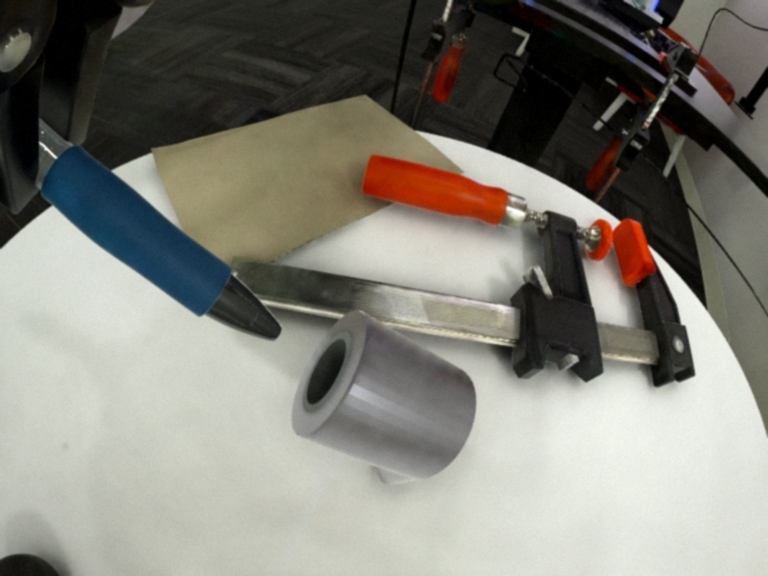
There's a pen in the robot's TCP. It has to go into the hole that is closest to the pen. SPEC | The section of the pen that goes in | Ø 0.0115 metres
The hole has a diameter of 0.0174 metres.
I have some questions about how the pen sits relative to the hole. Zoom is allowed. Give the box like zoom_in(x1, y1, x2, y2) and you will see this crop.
zoom_in(80, 140, 490, 550)
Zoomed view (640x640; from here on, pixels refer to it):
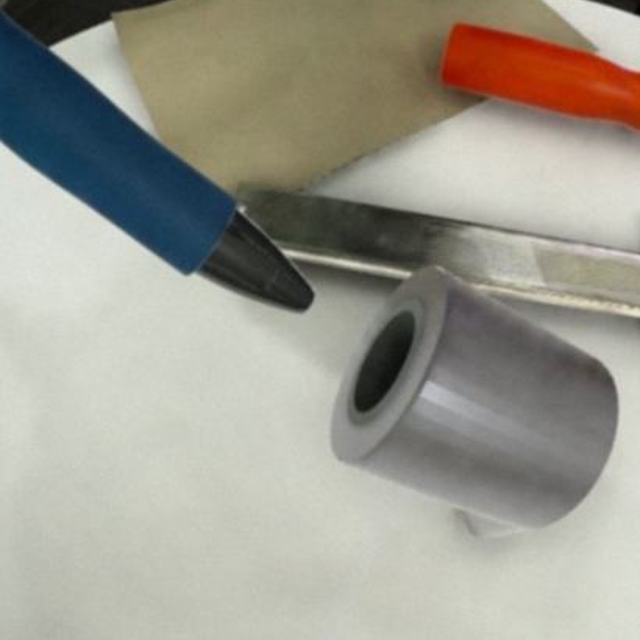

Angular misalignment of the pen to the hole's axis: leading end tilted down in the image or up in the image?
Down

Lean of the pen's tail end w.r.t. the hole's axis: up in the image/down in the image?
Up

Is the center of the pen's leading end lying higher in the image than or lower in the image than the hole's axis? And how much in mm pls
2 mm higher

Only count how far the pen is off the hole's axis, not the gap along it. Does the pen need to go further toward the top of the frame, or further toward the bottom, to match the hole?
Further toward the bottom

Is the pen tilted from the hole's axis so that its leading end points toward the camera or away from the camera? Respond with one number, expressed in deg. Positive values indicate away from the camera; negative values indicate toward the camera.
12

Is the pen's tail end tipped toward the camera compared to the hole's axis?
Yes

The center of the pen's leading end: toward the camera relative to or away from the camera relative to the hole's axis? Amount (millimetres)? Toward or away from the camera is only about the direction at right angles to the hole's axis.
7 mm toward

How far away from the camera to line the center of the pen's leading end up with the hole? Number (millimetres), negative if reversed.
7

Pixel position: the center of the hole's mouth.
[383, 360]

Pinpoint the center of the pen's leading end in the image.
[307, 302]

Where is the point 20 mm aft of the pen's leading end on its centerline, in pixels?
[182, 215]

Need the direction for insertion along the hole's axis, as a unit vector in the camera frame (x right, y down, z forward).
[0.79, 0.51, 0.35]

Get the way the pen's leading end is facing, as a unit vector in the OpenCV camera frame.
[0.65, 0.56, 0.51]

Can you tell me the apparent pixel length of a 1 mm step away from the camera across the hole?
2.1

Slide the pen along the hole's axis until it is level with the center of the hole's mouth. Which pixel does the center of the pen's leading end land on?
[405, 355]
